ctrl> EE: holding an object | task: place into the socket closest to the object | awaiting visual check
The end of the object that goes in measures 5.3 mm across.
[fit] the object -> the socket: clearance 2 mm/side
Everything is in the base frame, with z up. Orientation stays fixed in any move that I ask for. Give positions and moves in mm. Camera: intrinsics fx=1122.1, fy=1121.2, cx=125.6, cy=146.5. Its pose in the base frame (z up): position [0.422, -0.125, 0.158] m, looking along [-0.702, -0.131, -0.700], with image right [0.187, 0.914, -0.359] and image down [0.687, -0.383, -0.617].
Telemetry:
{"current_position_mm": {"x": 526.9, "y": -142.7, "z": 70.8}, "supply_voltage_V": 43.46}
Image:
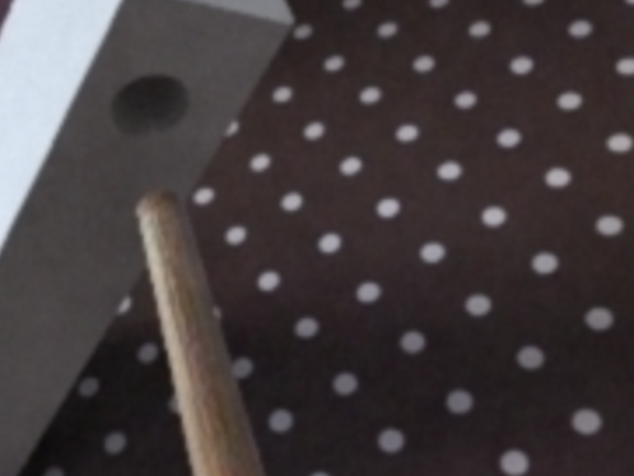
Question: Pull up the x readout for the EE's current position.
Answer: 526.9
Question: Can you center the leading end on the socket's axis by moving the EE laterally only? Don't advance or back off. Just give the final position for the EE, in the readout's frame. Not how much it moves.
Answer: {"x": 526.9, "y": -141.0, "z": 68.7}
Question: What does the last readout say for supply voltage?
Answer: 43.46 V
